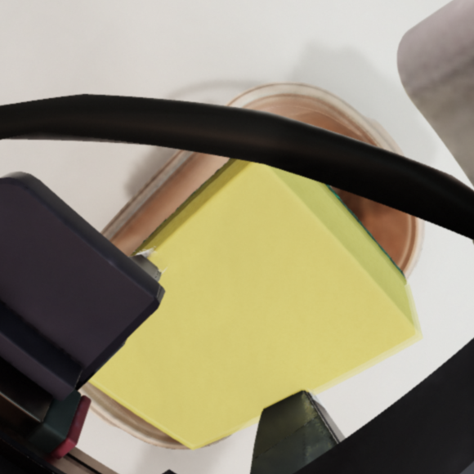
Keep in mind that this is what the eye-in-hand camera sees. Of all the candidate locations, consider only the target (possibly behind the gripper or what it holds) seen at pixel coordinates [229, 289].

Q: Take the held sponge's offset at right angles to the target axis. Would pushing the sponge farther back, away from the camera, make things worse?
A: No

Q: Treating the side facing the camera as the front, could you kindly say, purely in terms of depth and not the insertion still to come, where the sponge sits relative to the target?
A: In front of it

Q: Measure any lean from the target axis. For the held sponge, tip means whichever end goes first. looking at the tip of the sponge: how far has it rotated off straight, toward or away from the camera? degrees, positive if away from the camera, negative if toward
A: -19°

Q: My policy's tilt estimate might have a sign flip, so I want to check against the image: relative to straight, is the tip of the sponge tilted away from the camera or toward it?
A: The tip is tilted toward the camera.

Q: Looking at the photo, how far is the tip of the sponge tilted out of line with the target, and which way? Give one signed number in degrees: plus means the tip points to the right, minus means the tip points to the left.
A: 11°

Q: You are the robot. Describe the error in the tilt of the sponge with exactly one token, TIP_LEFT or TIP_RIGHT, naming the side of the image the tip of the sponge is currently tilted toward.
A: TIP_RIGHT
